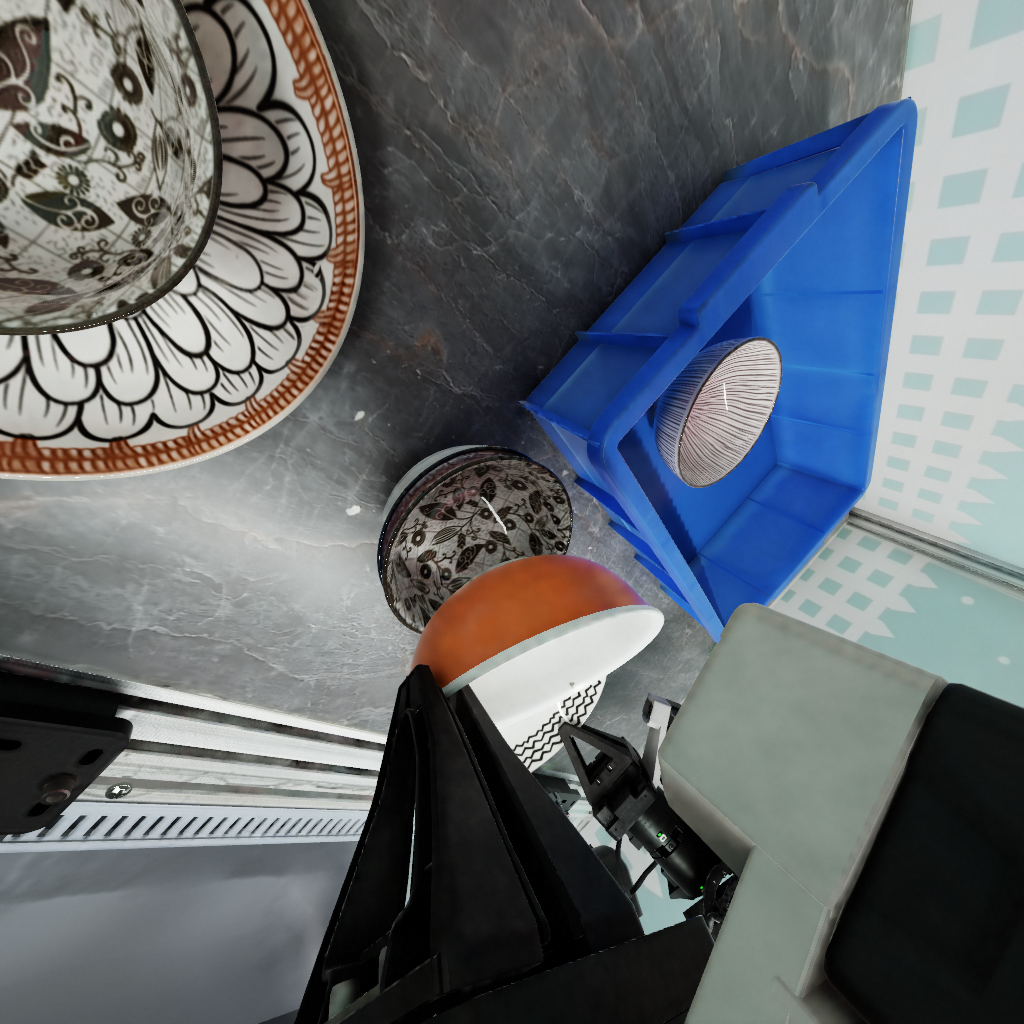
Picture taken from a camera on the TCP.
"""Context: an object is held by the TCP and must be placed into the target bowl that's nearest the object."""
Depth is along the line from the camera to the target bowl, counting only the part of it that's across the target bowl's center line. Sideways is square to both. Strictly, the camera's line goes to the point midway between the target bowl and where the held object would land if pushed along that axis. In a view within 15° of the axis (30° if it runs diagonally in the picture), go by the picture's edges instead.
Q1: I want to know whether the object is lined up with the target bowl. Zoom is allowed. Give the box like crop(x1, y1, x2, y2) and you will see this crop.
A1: crop(270, 380, 610, 720)
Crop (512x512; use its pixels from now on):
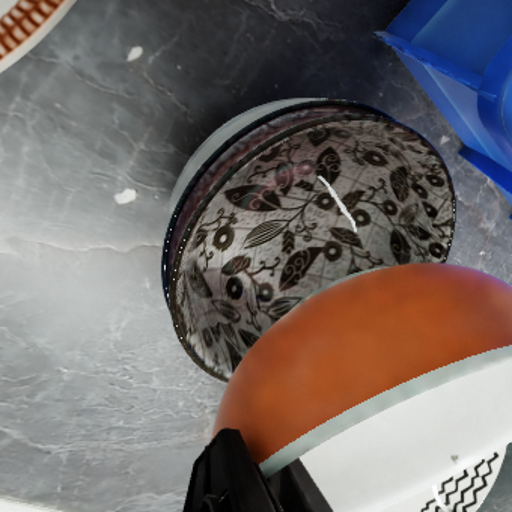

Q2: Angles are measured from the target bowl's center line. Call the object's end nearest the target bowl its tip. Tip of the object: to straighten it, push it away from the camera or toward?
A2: Away

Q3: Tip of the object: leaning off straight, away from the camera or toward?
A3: Toward

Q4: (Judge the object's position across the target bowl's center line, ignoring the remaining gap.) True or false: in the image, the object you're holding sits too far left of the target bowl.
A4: True

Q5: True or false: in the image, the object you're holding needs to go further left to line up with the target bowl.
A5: False

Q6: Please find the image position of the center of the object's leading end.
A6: (350, 312)

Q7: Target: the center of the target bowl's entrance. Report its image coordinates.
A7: (331, 265)

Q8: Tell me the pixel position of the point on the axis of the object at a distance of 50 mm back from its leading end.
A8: (414, 459)

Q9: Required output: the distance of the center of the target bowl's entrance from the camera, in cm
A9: 21.8 cm

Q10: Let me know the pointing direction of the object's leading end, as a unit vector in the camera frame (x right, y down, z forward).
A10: [-0.38, -0.73, 0.57]

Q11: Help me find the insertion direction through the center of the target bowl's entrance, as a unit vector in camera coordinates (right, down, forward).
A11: [-0.50, -0.43, 0.75]

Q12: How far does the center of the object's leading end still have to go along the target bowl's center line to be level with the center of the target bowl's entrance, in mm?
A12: 26.0 mm

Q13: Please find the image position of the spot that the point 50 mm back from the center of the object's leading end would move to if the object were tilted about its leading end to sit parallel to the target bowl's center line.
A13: (440, 419)

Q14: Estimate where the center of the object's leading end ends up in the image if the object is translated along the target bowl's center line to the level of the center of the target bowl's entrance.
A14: (316, 272)
